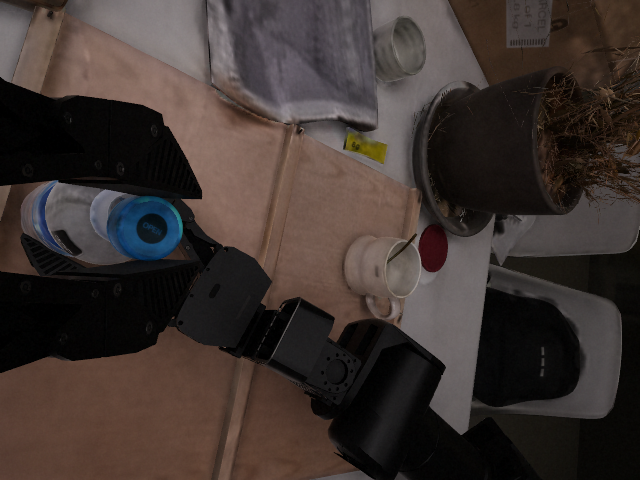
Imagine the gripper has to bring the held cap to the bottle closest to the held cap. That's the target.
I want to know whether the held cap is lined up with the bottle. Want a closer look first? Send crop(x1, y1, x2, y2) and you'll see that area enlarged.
crop(30, 170, 190, 330)
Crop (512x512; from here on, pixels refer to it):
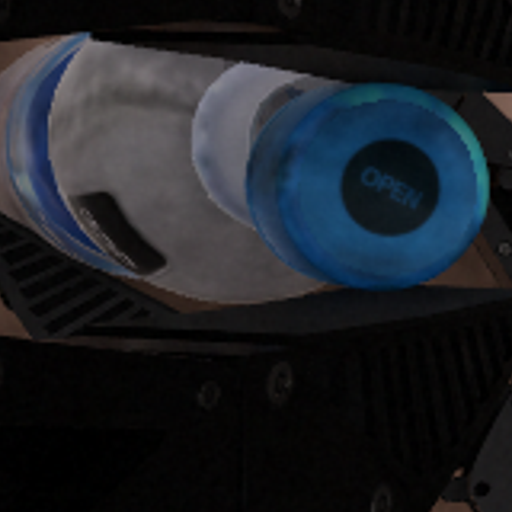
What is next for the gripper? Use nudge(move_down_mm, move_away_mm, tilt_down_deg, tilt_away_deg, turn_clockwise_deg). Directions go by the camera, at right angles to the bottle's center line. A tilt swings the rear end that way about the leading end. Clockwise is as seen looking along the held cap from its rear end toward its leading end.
nudge(-6.7, 4.8, -1, 1, 0)
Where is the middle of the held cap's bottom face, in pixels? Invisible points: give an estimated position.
[353, 184]
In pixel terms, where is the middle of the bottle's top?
[321, 143]
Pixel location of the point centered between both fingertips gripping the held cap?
[461, 189]
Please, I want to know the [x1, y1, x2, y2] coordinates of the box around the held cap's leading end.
[244, 84, 452, 284]
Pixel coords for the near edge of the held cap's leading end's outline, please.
[243, 185]
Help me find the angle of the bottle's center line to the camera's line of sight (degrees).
17 deg
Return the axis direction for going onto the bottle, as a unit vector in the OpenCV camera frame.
[-0.66, -0.03, 0.75]
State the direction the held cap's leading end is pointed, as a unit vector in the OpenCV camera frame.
[-0.65, -0.05, 0.76]
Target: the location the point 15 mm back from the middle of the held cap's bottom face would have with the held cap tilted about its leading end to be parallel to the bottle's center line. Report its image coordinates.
[387, 185]
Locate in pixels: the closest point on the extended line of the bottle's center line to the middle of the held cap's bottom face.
[384, 141]
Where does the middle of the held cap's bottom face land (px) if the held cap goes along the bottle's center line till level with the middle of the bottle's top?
[293, 182]
